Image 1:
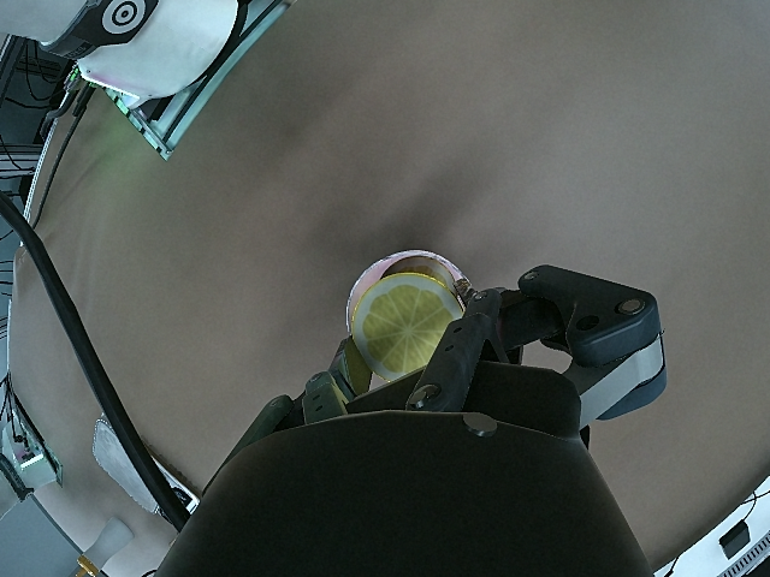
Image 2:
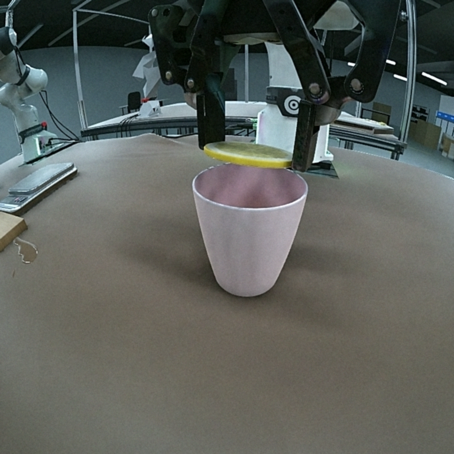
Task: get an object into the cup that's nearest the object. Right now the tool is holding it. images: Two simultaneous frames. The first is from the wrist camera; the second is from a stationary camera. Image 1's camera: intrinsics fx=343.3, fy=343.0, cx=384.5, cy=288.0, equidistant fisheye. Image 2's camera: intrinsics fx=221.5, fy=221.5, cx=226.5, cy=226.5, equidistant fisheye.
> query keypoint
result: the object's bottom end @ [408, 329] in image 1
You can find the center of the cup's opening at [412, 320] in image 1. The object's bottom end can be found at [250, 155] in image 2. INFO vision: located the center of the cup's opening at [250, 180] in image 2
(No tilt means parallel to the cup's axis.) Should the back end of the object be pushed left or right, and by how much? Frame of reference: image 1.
Right, 3°
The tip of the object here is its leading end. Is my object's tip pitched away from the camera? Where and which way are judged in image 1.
Yes.
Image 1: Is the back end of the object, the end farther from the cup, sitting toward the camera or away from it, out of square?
Toward the camera
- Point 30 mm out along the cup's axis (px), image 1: [408, 340]
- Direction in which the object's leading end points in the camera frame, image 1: [0.17, -0.09, 0.98]
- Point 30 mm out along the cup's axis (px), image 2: [251, 134]
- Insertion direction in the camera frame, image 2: [0.02, 0.81, 0.58]
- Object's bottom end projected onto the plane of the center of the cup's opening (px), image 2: [250, 179]
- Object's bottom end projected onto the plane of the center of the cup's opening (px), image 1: [411, 319]
